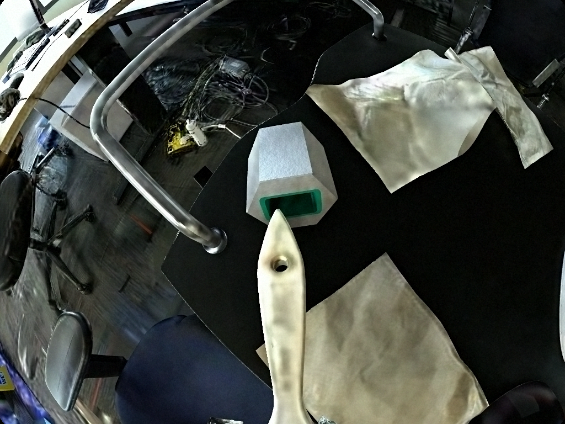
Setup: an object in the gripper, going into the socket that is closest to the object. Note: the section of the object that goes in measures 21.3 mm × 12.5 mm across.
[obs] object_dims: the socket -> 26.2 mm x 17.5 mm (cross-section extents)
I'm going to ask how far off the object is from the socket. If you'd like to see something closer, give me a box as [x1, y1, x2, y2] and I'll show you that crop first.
[120, 150, 360, 390]
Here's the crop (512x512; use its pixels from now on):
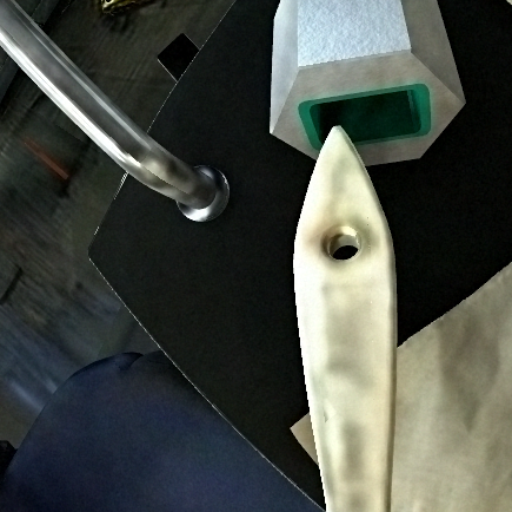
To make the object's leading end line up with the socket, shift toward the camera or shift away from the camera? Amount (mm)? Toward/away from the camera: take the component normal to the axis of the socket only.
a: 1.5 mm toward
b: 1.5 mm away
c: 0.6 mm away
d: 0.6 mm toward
a
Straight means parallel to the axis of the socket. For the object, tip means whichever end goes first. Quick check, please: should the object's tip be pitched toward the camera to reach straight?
No
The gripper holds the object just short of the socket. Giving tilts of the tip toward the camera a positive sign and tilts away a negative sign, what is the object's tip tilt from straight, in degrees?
+5°
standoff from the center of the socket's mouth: 3.2 mm
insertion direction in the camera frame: [-0.07, -0.80, 0.59]
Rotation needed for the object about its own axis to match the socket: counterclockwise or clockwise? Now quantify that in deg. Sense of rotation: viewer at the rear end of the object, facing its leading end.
counterclockwise, 3°
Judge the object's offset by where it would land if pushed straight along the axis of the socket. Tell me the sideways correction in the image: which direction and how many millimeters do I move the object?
Right, 7.2 mm
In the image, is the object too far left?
Yes
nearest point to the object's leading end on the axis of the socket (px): [368, 129]
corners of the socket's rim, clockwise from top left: [306, 105], [418, 88], [421, 132], [321, 147]
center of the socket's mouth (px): [367, 119]
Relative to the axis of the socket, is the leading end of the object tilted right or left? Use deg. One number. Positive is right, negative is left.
+1
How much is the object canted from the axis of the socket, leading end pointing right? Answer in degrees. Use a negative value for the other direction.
+1
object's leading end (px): [339, 136]
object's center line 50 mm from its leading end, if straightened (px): [354, 342]
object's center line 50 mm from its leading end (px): [351, 346]
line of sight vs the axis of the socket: 53°
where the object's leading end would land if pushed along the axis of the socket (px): [338, 125]
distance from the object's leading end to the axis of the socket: 7.3 mm
